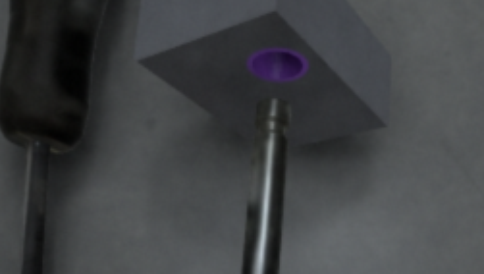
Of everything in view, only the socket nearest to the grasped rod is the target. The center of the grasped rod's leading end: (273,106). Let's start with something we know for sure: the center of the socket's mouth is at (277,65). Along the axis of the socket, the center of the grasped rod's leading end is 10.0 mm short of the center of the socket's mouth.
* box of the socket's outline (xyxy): [252, 51, 302, 79]
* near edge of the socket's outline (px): (278,51)
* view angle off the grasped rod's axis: 58.5 degrees
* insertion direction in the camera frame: [0.08, -0.98, 0.20]
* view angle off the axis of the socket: 58.9 degrees
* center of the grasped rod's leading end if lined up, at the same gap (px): (274,105)
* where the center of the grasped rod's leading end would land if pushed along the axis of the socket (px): (276,66)

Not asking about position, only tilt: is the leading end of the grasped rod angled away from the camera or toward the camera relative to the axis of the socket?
away

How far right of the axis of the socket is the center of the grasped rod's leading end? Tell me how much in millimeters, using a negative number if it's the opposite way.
-0.2
